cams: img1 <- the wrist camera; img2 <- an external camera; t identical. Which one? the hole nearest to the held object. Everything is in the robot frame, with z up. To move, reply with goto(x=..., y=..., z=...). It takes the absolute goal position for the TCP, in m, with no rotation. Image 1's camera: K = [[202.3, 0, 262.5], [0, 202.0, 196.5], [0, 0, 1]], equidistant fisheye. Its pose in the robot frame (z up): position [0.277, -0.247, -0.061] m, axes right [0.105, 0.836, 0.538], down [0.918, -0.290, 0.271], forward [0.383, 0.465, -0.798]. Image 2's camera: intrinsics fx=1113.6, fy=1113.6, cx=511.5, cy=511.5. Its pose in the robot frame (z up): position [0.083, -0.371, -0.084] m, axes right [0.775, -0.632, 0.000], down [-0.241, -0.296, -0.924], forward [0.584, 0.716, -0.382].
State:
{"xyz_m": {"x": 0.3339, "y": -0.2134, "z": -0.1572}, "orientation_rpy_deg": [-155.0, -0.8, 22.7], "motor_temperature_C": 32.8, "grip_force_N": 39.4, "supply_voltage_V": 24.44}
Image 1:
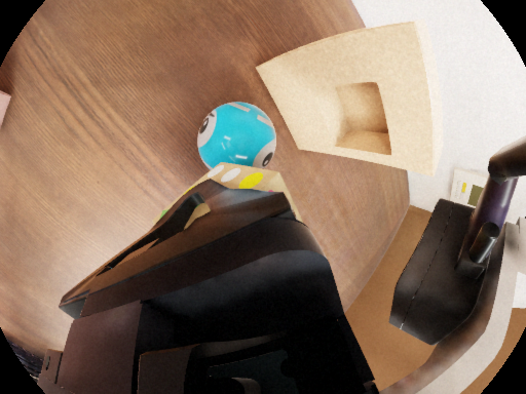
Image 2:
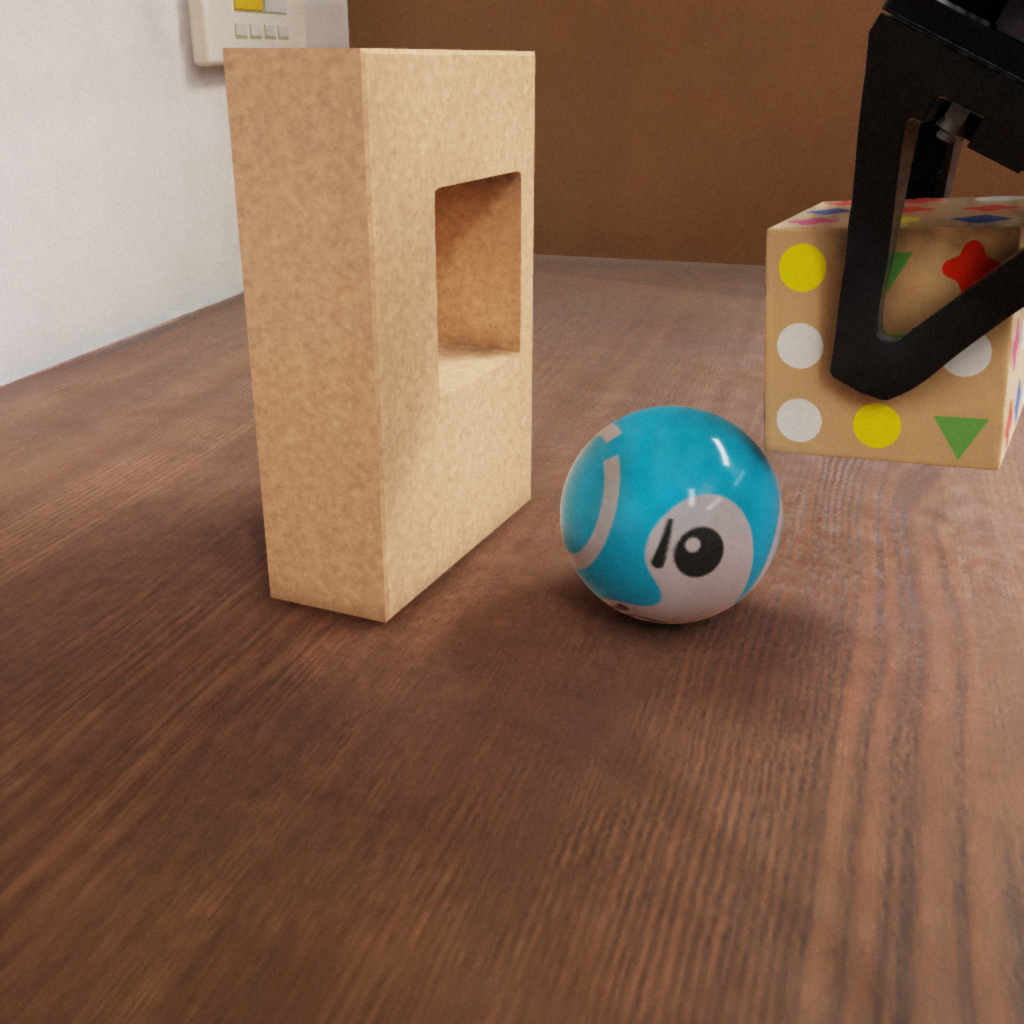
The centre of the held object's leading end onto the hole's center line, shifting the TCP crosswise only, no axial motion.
goto(x=0.3312, y=-0.2148, z=-0.1528)
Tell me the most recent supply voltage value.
24.44 V
